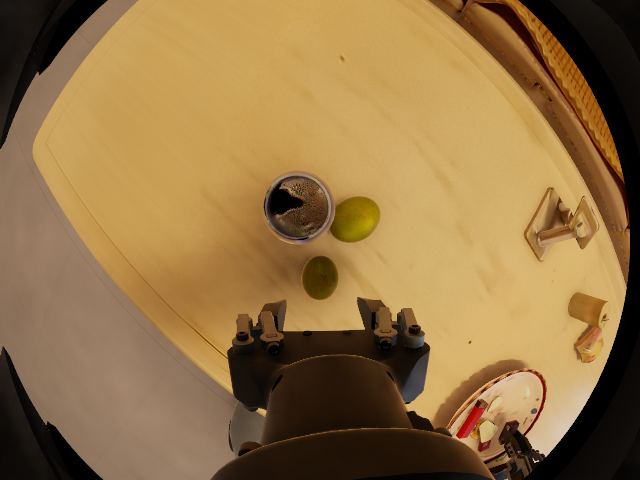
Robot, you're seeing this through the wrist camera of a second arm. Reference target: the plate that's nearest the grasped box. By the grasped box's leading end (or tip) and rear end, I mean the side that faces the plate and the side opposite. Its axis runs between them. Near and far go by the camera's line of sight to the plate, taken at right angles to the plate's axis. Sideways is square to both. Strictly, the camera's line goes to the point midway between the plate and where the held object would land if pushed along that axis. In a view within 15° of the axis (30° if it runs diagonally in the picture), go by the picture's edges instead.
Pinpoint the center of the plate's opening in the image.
x=498, y=425
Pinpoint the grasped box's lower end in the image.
x=507, y=430
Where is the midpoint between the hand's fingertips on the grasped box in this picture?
x=508, y=427
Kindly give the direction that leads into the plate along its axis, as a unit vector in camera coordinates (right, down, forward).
[-0.02, -0.08, 1.00]
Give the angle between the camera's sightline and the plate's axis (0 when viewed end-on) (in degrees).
57
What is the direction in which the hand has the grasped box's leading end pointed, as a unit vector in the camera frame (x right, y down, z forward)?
[-0.02, -0.09, 1.00]
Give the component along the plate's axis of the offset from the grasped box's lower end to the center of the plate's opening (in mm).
4.9
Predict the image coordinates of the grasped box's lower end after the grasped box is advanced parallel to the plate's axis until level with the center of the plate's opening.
x=505, y=428
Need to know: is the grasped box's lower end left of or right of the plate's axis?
right
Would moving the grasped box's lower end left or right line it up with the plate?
left
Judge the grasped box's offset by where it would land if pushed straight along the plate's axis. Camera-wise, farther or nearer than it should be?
Farther
